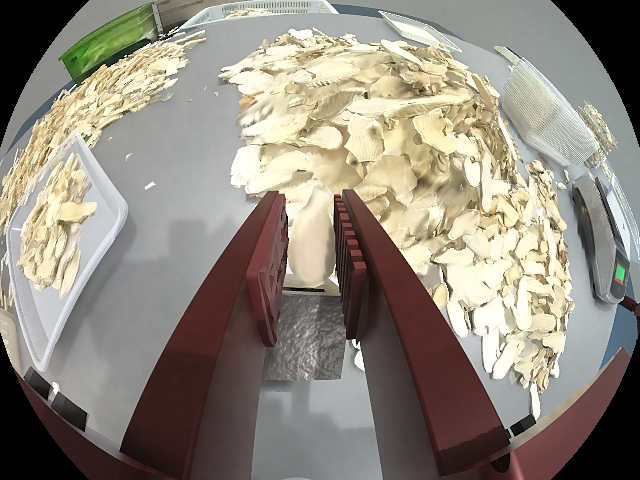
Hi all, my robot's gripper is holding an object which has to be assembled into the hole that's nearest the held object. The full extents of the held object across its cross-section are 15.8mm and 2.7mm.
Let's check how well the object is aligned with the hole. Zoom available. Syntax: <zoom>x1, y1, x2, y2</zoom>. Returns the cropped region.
<zoom>220, 140, 430, 350</zoom>
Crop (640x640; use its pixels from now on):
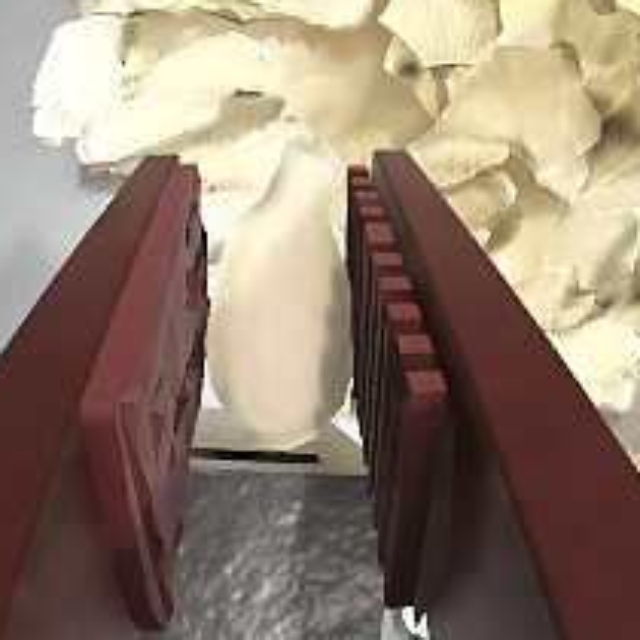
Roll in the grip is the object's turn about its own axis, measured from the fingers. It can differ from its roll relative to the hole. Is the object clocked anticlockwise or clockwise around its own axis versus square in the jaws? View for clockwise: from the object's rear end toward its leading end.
anticlockwise
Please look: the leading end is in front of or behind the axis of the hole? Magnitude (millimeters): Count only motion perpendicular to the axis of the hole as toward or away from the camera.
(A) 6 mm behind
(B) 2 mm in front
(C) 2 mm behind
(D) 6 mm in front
D
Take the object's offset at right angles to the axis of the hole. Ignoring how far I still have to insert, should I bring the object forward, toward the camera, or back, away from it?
I should bring it back.
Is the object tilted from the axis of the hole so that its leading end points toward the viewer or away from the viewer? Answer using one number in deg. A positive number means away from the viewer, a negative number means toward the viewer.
-13
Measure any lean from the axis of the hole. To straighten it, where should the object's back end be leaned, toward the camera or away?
It should be leaned toward the camera.
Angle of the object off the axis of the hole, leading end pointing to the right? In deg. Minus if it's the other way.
-2
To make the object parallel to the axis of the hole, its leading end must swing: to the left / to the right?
right
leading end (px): (273, 449)
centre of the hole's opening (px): (239, 455)
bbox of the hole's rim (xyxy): [154, 444, 327, 465]
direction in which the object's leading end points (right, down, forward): [-0.10, 0.97, -0.23]
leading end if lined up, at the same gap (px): (241, 435)
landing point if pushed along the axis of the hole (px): (272, 470)
